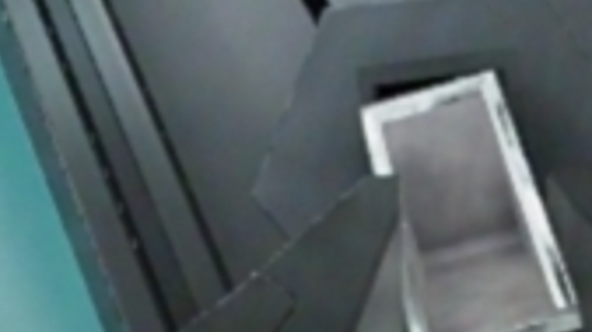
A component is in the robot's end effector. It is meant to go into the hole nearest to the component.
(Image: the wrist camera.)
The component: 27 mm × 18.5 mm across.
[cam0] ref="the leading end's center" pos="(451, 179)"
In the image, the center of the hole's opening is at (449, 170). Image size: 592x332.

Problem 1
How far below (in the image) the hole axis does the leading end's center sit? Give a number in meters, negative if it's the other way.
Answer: 0.0002
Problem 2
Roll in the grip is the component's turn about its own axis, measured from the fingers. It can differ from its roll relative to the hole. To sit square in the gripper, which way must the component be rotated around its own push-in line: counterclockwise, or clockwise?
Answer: It must be rotated clockwise, by 15.3 degrees.
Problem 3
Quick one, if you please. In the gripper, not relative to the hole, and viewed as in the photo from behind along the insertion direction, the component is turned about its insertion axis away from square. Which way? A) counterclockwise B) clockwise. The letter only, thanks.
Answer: A
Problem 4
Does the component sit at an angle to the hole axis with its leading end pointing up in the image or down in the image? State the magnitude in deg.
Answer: Down, 0.4°
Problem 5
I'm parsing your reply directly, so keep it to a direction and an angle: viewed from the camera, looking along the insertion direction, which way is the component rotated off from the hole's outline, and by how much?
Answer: counterclockwise 8.7°
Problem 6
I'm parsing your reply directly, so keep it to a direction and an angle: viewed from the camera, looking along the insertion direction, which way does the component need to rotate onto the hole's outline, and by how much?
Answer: clockwise 8.7°
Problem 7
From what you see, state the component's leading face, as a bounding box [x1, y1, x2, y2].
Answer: [361, 69, 540, 285]
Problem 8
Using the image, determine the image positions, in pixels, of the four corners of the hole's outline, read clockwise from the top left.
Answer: (371, 85), (505, 67), (526, 253), (396, 269)
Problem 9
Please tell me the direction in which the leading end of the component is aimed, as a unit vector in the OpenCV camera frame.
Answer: [0.03, -0.15, 0.99]
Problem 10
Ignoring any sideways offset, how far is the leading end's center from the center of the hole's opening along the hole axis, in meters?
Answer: Unclear when looking along the axis: roughly 0.0010 to 0.0150 m. A side view would help.
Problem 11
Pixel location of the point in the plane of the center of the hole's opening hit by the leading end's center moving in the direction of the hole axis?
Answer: (449, 172)
